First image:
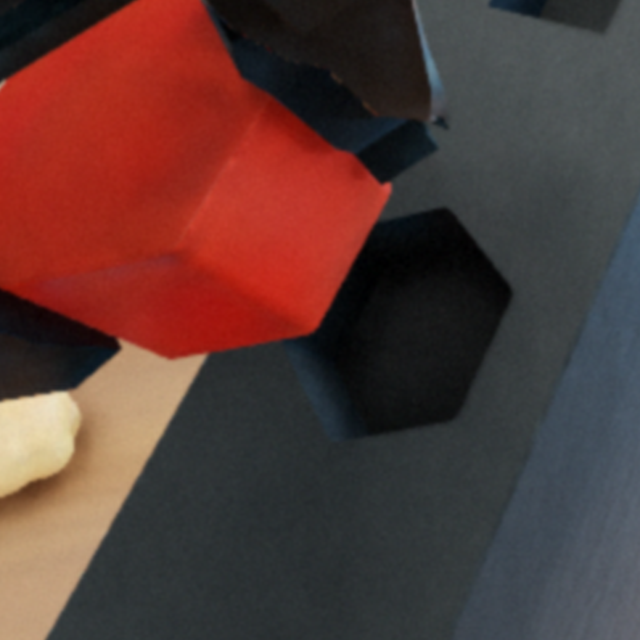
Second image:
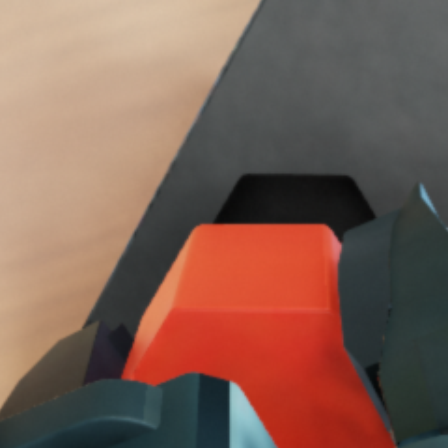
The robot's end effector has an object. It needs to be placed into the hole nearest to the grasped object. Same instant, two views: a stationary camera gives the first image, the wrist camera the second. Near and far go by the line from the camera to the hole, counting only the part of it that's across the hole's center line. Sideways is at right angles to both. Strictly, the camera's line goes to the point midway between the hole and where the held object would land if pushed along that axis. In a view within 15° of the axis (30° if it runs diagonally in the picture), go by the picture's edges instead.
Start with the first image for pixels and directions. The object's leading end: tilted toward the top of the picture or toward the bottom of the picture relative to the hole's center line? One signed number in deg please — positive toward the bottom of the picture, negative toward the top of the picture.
2
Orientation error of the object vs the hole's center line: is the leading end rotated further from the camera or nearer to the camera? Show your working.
If it were straight, the object would be seen about 42° from end-on
It's seen about 38° from end-on
Its rear end leans 42 - 38 = 4° nearer to the camera, so its leading end points further from the camera
=> Further
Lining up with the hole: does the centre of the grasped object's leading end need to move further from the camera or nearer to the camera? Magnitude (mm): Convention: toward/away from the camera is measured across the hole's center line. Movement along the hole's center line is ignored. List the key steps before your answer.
The first image: leading end at x=252, y=219, hole at x=394, y=317
The second image: leading end at x=263, y=323, hole at x=296, y=260
Let g be the gap along the axis, d the offset away from the first image's camera, and s the offset downward in the first image
s ≈ -0.9 mm
In the first image it looks 20.3 mm out along the axis: 0.53 g + 0.85 d = 20.3
In the second image it looks 9.4 mm out along the axis: 0.38 g - 0.46 d + 0.8 s = 9.4
Solving: g = 31.7 mm, d = 4.1 mm
=> 4.1 mm nearer
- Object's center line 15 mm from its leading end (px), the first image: x=179, y=167
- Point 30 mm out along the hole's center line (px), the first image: x=278, y=245
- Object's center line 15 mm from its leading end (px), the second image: x=260, y=376
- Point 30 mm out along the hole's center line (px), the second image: x=282, y=338
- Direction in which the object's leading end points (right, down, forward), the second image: [0.11, -0.46, 0.88]
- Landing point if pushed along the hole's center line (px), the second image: x=281, y=243
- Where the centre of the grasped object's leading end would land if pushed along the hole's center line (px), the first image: x=378, y=299
